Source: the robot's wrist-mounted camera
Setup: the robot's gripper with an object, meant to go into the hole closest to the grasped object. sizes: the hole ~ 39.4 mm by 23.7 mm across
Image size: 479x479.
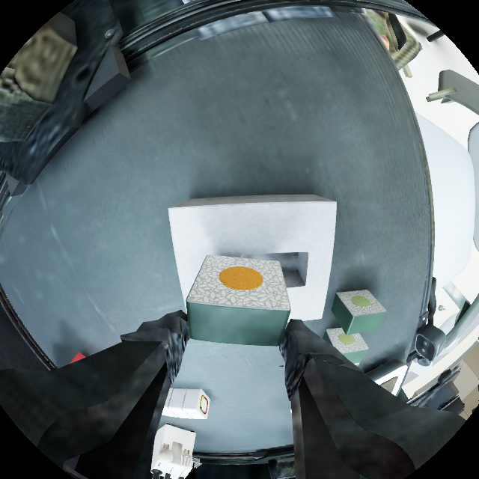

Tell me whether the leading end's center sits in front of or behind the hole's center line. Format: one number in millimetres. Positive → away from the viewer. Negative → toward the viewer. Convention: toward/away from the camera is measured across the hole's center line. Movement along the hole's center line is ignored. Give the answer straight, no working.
-7
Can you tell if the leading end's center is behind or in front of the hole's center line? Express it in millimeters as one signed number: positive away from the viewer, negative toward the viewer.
-7
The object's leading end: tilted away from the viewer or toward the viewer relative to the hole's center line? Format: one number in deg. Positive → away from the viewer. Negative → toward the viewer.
-4
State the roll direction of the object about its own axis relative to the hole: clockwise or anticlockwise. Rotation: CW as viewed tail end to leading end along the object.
clockwise
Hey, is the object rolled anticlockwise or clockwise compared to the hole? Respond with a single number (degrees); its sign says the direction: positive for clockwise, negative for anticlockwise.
7
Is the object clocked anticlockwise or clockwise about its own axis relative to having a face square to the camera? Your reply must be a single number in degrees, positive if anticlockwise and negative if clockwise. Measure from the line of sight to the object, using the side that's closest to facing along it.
-1
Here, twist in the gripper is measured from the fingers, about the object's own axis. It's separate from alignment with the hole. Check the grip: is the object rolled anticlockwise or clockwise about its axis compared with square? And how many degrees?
2° anticlockwise
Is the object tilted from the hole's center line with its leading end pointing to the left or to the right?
right
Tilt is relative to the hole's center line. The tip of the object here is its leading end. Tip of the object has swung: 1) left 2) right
2
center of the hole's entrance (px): [275, 271]
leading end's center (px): [241, 274]
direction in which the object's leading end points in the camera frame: [0.05, -0.37, 0.93]
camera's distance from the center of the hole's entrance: 11.8 cm
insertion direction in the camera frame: [0.03, -0.31, 0.95]
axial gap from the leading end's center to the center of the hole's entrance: 11 mm
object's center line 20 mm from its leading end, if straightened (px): [240, 296]
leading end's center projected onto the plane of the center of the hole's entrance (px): [241, 265]
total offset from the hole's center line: 20 mm
